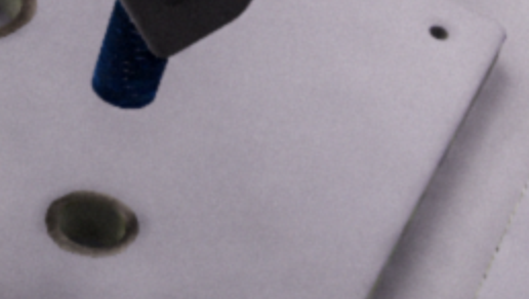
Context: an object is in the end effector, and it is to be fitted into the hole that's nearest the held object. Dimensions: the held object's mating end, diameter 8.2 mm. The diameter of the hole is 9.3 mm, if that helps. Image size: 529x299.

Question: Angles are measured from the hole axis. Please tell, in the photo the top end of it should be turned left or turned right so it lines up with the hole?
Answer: left
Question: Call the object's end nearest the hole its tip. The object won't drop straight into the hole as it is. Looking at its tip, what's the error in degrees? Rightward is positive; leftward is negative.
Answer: -5°
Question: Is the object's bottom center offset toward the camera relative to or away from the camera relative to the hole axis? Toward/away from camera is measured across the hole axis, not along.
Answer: toward
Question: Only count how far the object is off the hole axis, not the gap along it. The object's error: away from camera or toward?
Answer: Toward the camera.
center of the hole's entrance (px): [92, 223]
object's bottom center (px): [123, 88]
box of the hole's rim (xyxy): [57, 199, 125, 247]
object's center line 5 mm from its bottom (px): [132, 60]
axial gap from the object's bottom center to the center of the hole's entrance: 28.9 mm
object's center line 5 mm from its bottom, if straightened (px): [128, 60]
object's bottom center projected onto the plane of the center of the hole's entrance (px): [95, 232]
